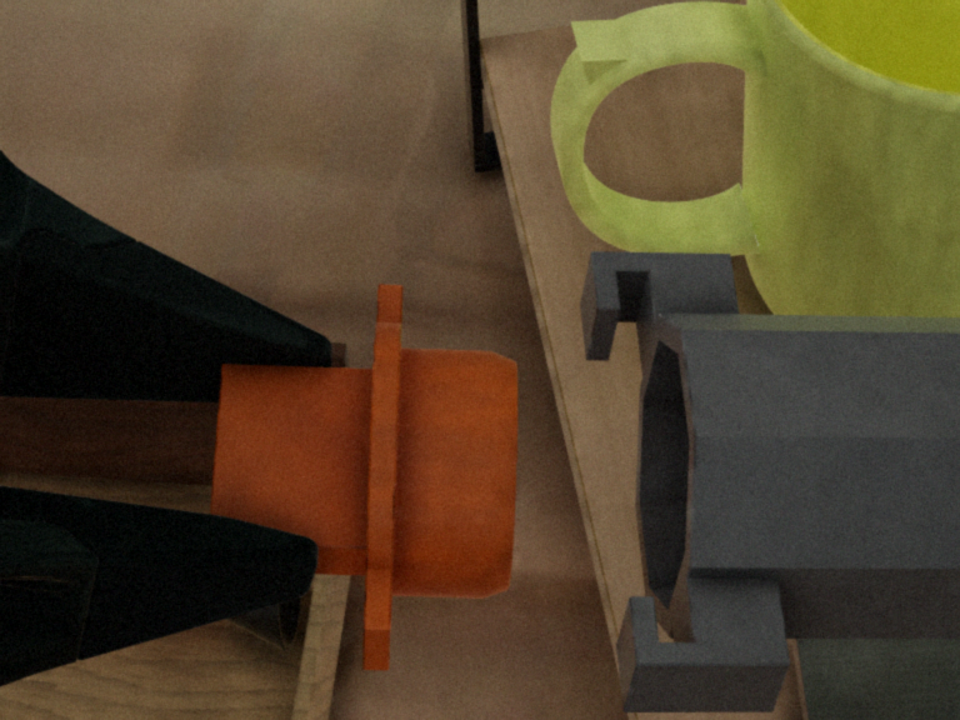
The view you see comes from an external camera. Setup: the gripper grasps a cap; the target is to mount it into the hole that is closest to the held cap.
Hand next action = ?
Tilt the cap's tail end 6 degrees toward the camera, pivoting on its leading end. Then guide it straight in.

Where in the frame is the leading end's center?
(512, 475)

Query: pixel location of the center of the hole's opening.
(663, 473)

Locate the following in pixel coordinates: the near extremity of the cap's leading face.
(516, 475)

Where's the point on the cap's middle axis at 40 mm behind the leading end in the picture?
(254, 466)

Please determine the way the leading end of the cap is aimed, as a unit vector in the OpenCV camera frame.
[1.00, 0.03, 0.02]

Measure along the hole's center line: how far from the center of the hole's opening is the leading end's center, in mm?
23.8 mm

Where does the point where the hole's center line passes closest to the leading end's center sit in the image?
(512, 472)
